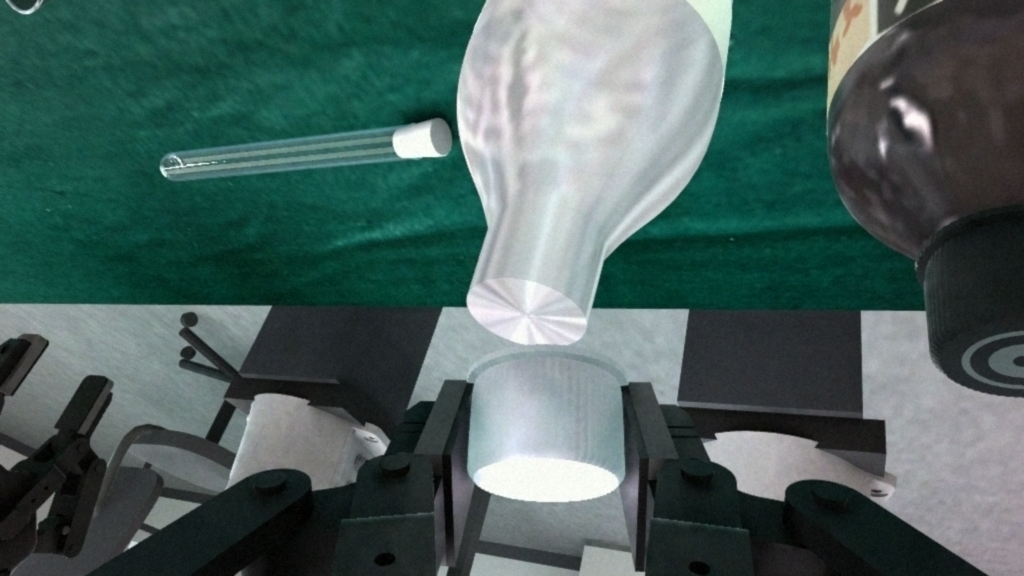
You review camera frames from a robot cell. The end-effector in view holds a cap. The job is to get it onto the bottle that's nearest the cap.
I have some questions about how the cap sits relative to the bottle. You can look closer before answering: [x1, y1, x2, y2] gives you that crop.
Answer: [400, 220, 690, 510]
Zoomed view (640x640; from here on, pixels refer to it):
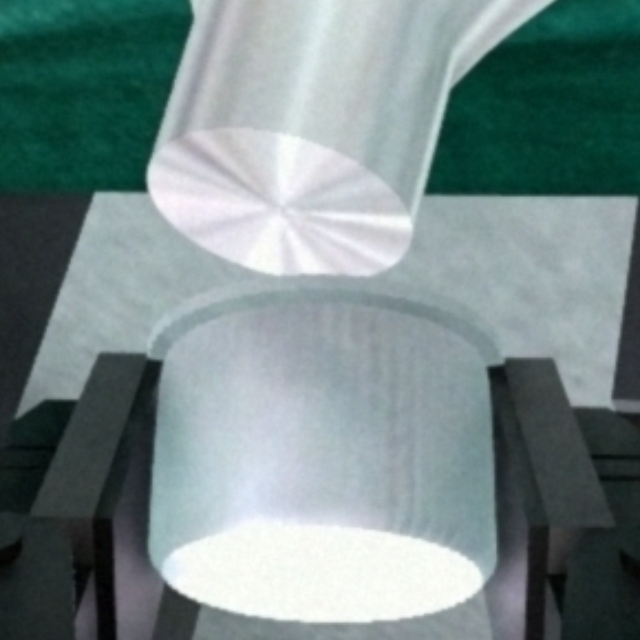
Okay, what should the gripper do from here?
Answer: Tilt the cap's rear end 12° left, pivoting on its leading end. Shift the cap 8 mm left and 10 mm to the near side. Then guide it straight on.
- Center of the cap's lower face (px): (324, 355)
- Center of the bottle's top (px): (277, 210)
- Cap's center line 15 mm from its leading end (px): (322, 503)
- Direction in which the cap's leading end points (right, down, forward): [0.04, -0.85, 0.53]
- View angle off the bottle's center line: 60°
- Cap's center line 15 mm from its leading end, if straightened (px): (289, 498)
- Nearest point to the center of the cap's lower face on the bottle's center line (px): (256, 287)
